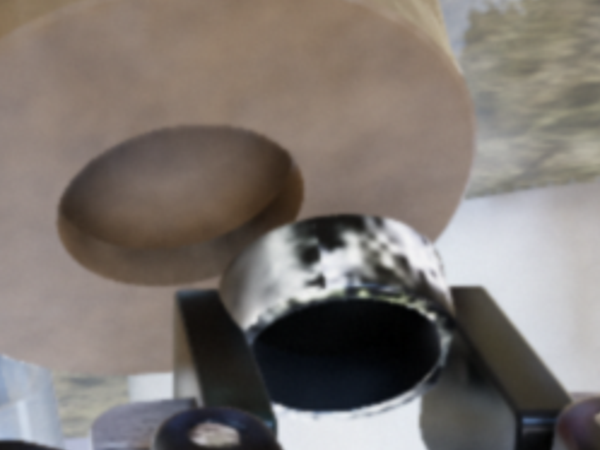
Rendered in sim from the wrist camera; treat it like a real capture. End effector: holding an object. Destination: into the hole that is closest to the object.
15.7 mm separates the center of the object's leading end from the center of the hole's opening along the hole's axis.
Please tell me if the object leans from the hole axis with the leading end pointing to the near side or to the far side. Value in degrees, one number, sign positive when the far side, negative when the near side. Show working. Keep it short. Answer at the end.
If it were straight, the object would be seen about 56° from end-on
It's seen about 53° from end-on
Its back end leans 56 - 53 = 3° to the near side, so its leading end points to the far side
Answer: 3
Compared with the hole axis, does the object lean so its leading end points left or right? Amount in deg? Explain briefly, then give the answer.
Leading end at (329, 285)
10 mm back along its center line: (341, 351)
If it were straight, that would be at (348, 351)
The difference has a component of 7.2 px left
At about 8.38 px/mm, that's 7.2 / 8.38 = 0.9 mm
Its back end leans asin(0.9 / 10) = 5° that way, so its leading end points right
Answer: 5° right
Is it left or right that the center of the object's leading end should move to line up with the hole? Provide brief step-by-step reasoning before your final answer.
Leading end at (329, 285), hole at (180, 210)
Gap along the axis ≈ 15.7 mm
Pushed straight in, it lands at (301, 192)
Its miss has a component of 121.6 px right
Scale that way ≈ 7.55 px/mm
Offset = 121.6 / 7.55 = 16.1 mm
Answer: Left
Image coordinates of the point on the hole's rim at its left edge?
(60, 240)
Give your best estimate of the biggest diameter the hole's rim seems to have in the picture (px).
250
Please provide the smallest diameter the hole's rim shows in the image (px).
157
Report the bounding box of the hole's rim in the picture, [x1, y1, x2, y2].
[57, 123, 304, 286]
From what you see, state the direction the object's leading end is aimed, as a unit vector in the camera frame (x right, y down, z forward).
[-0.02, -0.74, 0.67]
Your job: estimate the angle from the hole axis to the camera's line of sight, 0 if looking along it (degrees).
51
